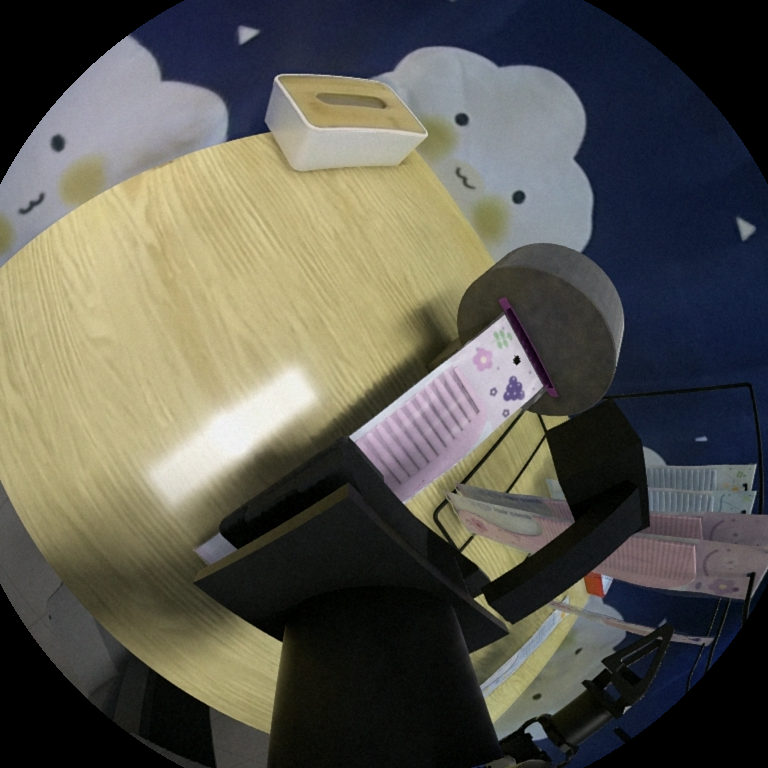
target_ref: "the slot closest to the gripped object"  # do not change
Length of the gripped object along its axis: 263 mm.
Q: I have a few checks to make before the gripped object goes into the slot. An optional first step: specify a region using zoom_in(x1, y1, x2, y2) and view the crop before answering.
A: zoom_in(290, 200, 640, 550)
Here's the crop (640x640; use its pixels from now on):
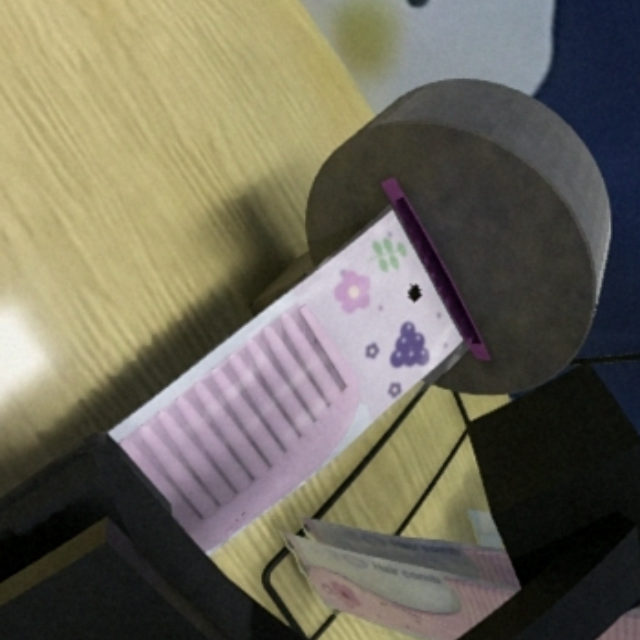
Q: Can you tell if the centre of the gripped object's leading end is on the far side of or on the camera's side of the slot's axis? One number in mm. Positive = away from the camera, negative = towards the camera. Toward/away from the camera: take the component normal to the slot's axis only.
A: -1
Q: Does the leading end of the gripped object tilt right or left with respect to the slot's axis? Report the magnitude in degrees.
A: 11.3 degrees right
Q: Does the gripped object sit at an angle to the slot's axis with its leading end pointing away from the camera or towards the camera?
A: towards
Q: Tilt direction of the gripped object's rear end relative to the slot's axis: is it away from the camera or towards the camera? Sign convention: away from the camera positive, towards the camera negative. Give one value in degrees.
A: 17.3
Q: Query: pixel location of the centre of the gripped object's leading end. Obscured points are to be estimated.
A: (433, 277)
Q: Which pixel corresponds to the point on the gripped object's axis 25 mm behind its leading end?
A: (389, 318)
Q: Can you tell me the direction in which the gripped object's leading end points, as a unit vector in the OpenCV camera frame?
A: [0.78, -0.61, 0.10]
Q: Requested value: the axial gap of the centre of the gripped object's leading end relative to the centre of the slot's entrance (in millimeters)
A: 3
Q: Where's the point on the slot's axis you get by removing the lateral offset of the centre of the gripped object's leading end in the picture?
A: (436, 280)
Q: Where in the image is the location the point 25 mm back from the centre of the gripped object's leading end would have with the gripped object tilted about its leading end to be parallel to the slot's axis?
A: (407, 317)
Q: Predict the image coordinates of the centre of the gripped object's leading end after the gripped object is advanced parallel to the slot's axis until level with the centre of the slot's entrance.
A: (437, 272)
